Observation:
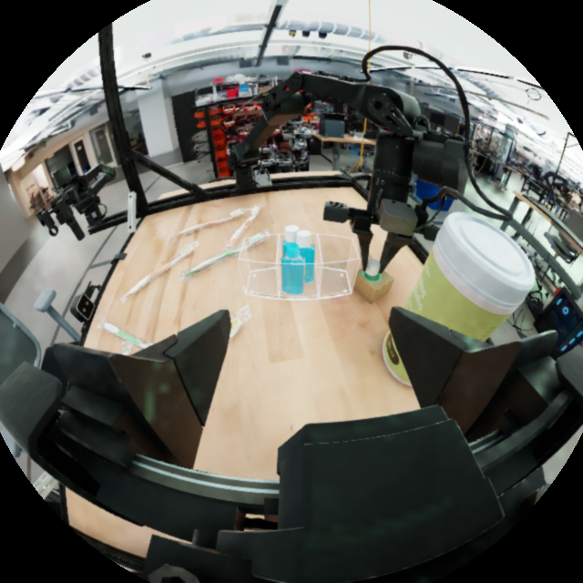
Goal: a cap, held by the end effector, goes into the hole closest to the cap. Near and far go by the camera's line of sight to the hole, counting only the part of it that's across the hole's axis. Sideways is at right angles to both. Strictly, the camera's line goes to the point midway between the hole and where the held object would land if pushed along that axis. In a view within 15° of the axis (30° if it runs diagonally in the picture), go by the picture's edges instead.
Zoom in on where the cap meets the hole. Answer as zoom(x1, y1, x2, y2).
zoom(310, 220, 410, 320)
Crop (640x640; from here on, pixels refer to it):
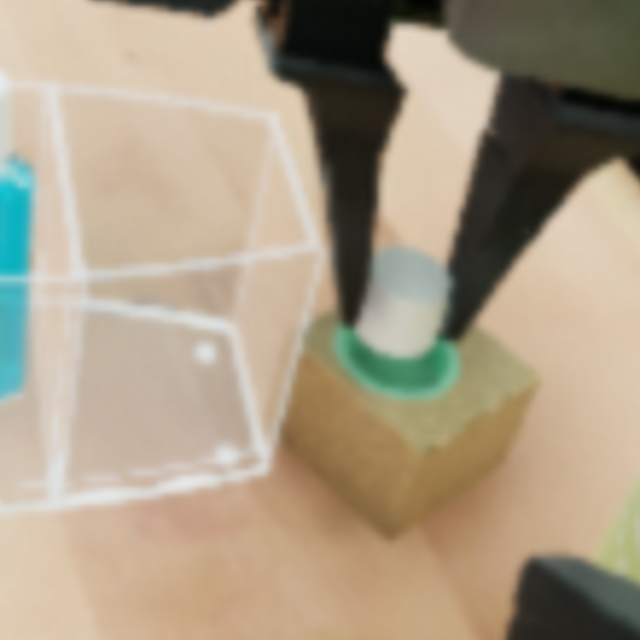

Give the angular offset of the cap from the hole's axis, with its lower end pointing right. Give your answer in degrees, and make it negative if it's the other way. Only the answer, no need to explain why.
-2

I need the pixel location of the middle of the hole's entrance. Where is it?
(397, 351)

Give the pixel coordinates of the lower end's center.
(392, 326)

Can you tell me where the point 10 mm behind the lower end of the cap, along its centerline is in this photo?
(402, 298)

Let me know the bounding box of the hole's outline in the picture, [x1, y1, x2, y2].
[344, 314, 449, 391]

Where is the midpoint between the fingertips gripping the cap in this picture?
(398, 325)

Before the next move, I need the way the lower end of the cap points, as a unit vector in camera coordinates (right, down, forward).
[-0.01, 0.65, 0.76]

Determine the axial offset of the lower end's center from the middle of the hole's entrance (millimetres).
7.6

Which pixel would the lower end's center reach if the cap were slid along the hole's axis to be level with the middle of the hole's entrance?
(386, 347)
